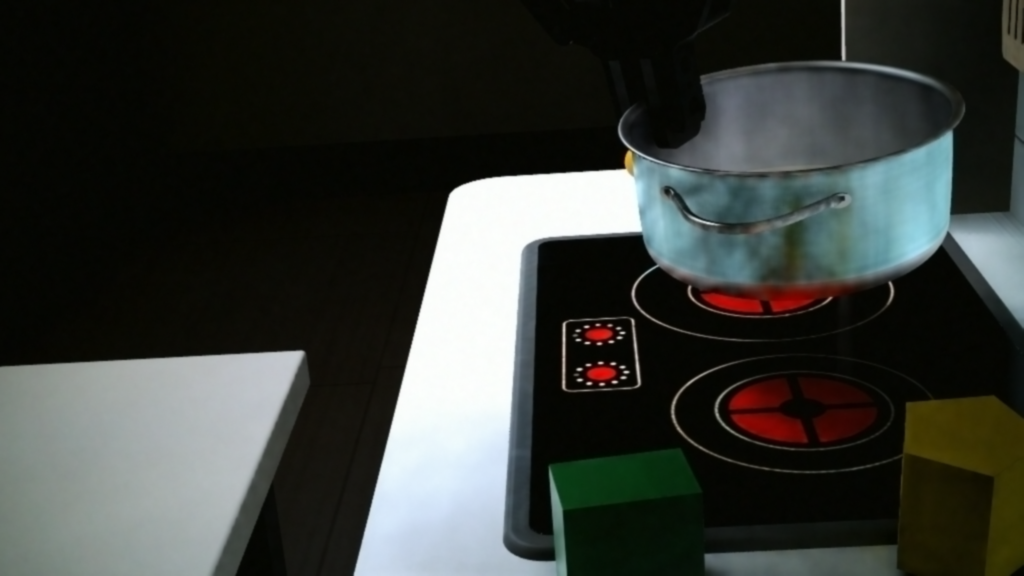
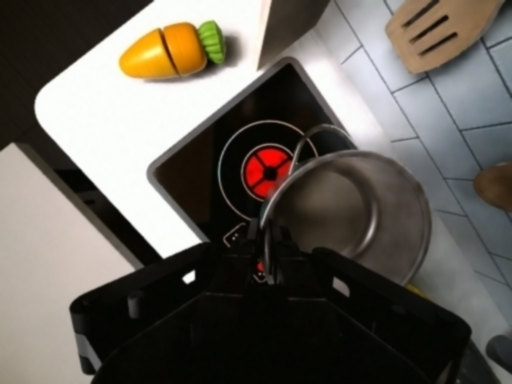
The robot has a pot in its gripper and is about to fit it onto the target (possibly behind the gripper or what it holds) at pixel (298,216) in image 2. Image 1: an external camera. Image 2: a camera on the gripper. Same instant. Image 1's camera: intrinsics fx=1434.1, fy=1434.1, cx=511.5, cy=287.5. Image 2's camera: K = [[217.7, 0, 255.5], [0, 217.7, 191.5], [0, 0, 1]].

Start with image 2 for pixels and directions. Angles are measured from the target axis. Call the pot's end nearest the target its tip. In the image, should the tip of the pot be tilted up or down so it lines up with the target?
down

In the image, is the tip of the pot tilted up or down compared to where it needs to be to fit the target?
up

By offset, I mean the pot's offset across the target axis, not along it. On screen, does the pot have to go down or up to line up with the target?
Down

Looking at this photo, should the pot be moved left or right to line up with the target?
It should be moved left.
